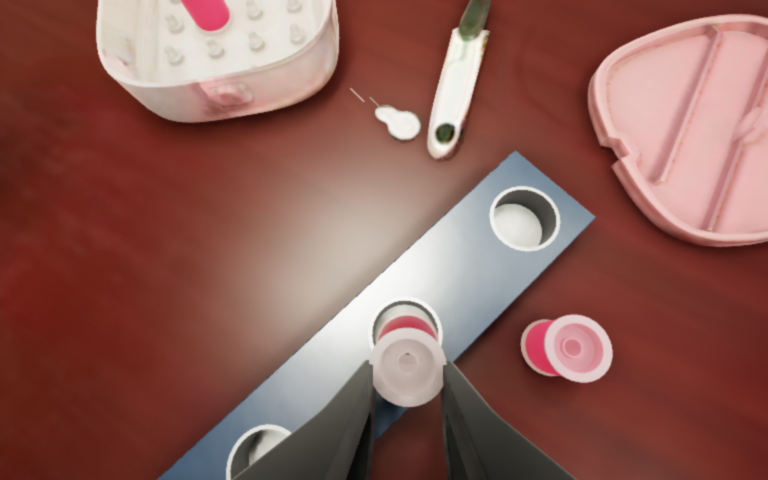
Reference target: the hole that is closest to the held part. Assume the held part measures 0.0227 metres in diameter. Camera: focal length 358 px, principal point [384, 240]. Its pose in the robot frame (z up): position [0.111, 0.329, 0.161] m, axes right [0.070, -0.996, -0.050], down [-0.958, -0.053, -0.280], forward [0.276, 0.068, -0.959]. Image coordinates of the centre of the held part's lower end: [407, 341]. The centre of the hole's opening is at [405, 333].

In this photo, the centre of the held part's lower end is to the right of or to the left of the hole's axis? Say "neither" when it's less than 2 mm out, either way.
neither

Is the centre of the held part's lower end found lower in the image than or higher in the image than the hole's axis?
lower

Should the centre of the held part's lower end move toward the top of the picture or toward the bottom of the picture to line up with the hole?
up

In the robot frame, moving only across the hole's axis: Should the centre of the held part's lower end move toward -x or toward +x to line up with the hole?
+x

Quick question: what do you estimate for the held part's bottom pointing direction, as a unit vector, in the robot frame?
[0.27, 0.01, -0.96]

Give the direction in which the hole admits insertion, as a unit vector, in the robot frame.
[0.00, 0.00, -1.00]

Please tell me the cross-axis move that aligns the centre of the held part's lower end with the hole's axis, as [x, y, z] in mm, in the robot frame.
[2.9, 0.9, 0.0]

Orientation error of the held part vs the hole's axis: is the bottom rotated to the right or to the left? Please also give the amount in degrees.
right, 1 deg

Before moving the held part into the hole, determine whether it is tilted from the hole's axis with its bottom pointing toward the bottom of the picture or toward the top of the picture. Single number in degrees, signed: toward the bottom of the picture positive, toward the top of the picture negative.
-16

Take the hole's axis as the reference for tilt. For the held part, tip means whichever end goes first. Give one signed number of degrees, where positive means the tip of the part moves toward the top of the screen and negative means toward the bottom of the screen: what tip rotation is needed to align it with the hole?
-16

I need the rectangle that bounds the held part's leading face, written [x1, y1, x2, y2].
[376, 310, 438, 372]

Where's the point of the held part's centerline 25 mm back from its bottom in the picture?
[407, 364]

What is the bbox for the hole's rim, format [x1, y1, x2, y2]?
[372, 300, 438, 369]

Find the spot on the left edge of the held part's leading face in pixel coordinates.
[376, 341]

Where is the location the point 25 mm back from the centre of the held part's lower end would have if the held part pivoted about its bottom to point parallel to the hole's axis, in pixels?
[408, 341]

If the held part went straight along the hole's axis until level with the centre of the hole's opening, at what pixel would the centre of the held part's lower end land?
[407, 341]
